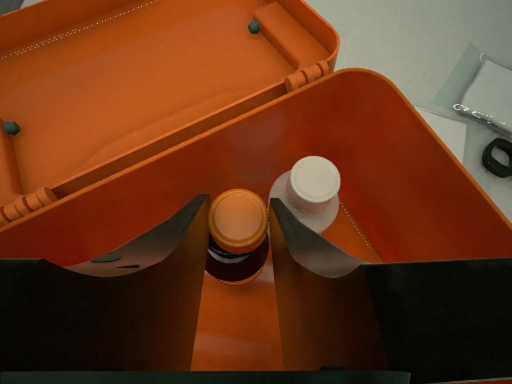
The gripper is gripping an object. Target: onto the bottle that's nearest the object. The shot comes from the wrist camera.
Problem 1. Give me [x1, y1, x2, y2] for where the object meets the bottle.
[170, 140, 290, 260]
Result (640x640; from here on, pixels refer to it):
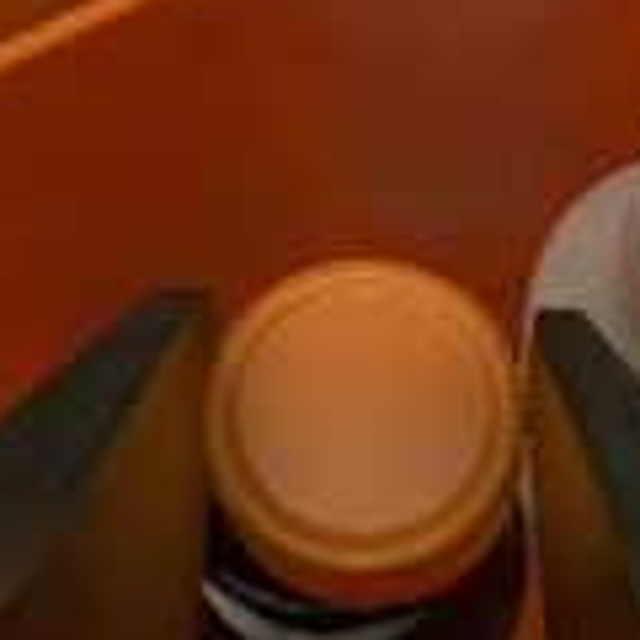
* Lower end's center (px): (369, 452)
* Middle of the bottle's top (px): (315, 487)
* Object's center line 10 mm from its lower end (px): (365, 427)
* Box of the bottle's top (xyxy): [190, 367, 440, 613]
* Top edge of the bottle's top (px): (319, 366)
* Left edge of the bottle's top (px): (189, 487)
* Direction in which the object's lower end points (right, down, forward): [-0.01, 0.32, 0.95]
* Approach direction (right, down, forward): [-0.02, 0.33, 0.94]
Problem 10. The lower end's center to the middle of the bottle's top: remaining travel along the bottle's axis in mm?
Can't tell exactly from nearly end-on: roughly 0 to 14 mm. A look from the side would help.
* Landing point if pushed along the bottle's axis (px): (370, 457)
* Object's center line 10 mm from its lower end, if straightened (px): (365, 425)
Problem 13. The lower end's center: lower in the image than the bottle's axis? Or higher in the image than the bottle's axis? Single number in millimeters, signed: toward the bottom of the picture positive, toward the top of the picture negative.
-3.0
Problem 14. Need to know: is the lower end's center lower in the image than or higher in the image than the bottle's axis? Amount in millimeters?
3.0 mm higher
